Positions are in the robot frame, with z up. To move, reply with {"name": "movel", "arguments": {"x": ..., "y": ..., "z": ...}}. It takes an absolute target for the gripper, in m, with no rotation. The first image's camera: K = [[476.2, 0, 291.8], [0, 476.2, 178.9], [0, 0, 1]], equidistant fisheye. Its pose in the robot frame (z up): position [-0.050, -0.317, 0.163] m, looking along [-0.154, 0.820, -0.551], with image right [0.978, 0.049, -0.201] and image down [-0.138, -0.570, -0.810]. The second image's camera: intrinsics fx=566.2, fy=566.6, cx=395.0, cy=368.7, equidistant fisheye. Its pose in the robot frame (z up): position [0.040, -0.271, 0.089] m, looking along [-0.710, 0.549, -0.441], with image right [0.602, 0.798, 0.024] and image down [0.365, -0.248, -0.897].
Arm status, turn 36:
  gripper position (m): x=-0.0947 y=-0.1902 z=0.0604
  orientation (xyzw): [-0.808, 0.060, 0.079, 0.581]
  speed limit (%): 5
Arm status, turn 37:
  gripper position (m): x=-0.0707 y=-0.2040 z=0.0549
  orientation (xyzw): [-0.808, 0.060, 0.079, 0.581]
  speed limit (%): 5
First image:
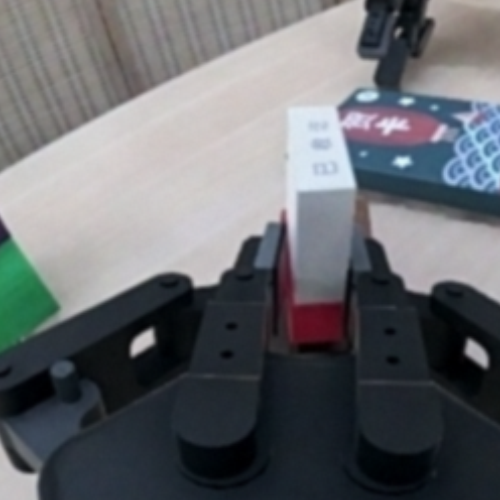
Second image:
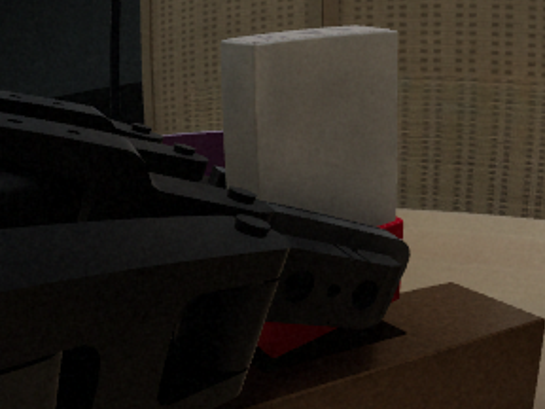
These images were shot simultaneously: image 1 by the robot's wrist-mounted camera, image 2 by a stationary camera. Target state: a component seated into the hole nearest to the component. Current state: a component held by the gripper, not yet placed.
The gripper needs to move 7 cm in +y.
{"name": "movel", "arguments": {"x": -0.0707, "y": -0.1340, "z": 0.0549}}

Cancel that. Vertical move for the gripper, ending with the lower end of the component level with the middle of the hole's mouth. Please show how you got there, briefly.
Now at x=-0.0707 y=-0.2040 z=0.0549
Move by x=0.0000 y=0.0000 z=-0.0069
x: -0.0707 + 0.0000 = -0.0707
y: -0.2040 + 0.0000 = -0.2040
z: 0.0549 - 0.0069 = 0.0480
Answer: {"name": "movel", "arguments": {"x": -0.0707, "y": -0.2040, "z": 0.0480}}
